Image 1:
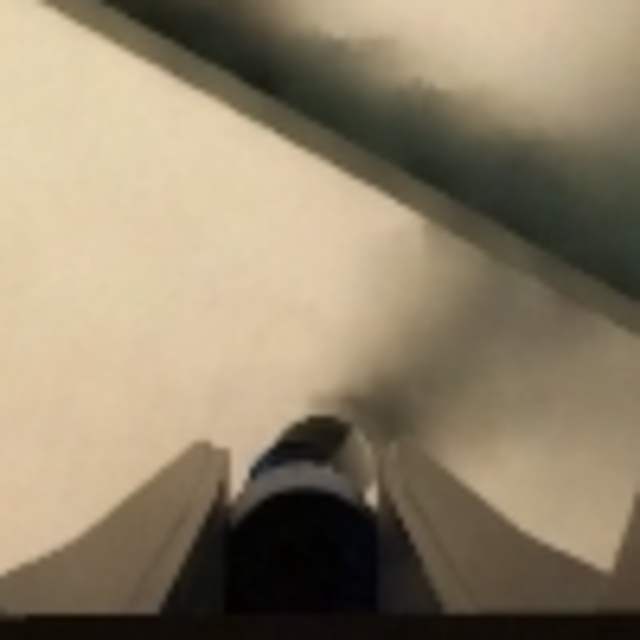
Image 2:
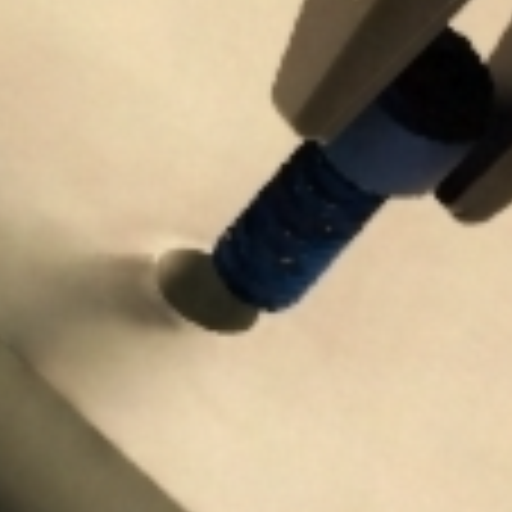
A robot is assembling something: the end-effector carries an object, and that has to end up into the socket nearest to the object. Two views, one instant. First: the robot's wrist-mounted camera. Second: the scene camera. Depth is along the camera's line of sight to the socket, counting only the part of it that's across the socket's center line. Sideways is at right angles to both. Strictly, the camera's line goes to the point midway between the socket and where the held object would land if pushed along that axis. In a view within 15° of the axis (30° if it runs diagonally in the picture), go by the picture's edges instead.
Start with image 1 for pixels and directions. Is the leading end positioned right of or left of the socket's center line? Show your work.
Leading end at (291, 492), socket at (319, 472)
Gap along the axis ≈ 3.3 mm
Pushed straight in, it lands at (289, 475)
Its miss has a component of 30.7 px left
Scale that way ≈ 12.01 px/mm
Offset = 30.7 / 12.01 = 2.6 mm
Answer: left
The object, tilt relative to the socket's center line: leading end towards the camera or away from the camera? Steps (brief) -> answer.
If it were straight, the object would be seen about 22° from end-on
It's seen about 12° from end-on
Its rear end leans 22 - 12 = 10° towards the camera, so its leading end points away from the camera
Answer: away
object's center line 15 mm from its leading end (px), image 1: (297, 538)
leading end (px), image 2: (255, 273)
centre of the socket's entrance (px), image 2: (207, 289)
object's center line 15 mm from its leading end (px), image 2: (347, 168)
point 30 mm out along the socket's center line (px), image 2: (386, 25)
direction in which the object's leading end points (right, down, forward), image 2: [-0.44, 0.53, 0.73]
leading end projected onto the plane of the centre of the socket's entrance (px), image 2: (236, 302)
